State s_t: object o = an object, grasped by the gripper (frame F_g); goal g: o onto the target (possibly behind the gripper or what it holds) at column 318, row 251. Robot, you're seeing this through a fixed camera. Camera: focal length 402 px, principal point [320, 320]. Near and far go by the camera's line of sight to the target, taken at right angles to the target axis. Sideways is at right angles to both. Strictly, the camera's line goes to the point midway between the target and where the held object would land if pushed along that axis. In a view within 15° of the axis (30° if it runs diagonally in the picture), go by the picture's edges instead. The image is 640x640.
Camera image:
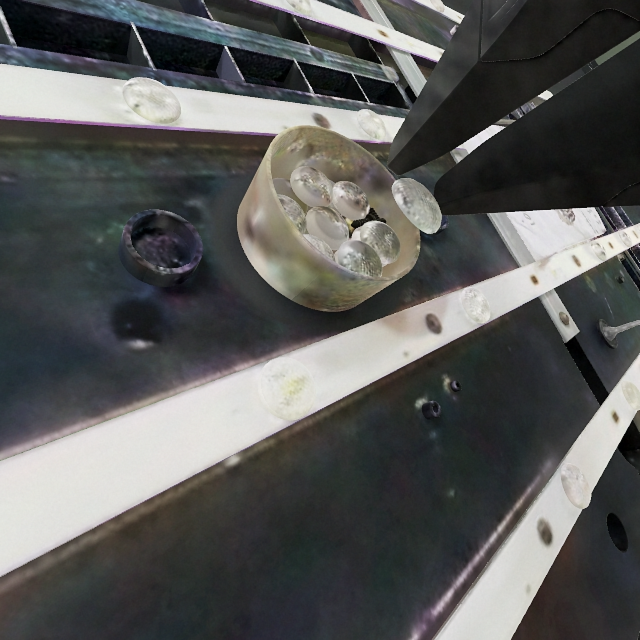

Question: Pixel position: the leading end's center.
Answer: [413, 208]
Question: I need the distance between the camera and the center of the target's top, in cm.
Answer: 11.6 cm
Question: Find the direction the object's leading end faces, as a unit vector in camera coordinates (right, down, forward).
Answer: [-0.63, 0.49, 0.61]
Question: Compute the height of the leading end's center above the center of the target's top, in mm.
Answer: 28.0 mm
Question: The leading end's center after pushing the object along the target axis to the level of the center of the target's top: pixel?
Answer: [347, 266]
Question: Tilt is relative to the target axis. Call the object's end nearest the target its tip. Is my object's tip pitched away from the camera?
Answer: No.
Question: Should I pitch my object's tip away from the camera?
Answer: Yes.
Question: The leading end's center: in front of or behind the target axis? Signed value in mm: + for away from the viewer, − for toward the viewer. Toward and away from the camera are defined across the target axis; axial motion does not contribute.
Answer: 4.7
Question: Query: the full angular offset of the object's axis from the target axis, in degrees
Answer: 11°
